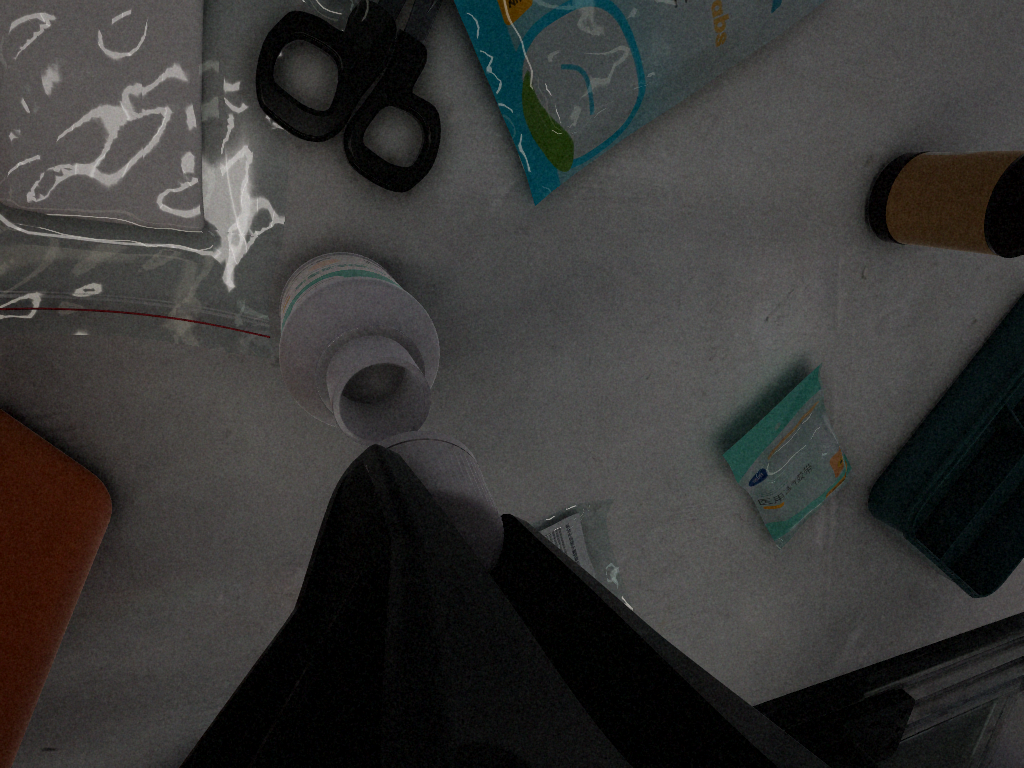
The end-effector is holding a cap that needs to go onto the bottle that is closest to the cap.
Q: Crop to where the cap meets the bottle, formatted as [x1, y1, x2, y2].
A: [290, 320, 620, 650]
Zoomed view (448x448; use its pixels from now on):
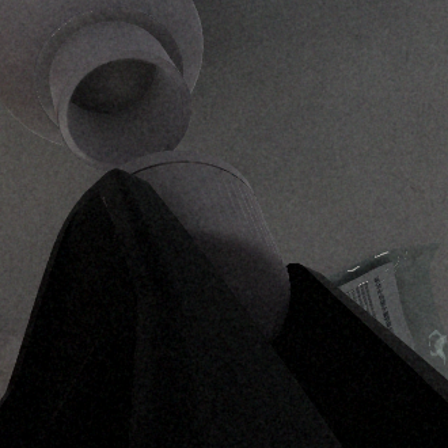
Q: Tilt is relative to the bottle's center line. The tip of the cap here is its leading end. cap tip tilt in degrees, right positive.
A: 4
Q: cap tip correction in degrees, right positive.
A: -4
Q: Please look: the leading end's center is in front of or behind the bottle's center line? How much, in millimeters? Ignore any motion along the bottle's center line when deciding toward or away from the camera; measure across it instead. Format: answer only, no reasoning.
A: Behind, 11.1 mm
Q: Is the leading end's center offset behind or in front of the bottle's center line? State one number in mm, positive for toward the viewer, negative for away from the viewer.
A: -11.1
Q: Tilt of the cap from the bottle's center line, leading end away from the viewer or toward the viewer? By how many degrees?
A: Toward, 5°
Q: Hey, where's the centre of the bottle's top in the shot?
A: [126, 113]
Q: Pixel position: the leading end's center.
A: [168, 229]
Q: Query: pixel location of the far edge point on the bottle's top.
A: [149, 167]
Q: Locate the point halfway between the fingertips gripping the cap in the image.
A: [245, 215]
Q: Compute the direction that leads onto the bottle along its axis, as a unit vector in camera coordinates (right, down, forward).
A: [-0.35, -0.33, 0.87]
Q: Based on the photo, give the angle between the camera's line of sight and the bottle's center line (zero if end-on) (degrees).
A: 23°
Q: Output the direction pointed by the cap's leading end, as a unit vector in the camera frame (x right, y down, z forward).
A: [-0.31, -0.43, 0.85]
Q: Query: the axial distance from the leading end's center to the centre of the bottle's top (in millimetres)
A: 22.1 mm
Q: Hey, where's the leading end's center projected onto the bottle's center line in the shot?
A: [150, 167]
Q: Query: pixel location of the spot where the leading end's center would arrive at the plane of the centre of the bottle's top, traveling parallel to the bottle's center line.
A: [143, 168]
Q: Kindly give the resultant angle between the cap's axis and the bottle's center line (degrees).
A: 6°
